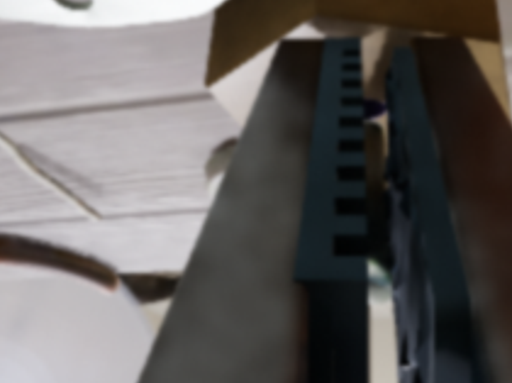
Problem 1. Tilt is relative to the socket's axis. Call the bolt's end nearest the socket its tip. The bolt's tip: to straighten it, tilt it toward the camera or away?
Toward, by 18.7°.
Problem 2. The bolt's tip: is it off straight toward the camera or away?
Away, by 18.7°.
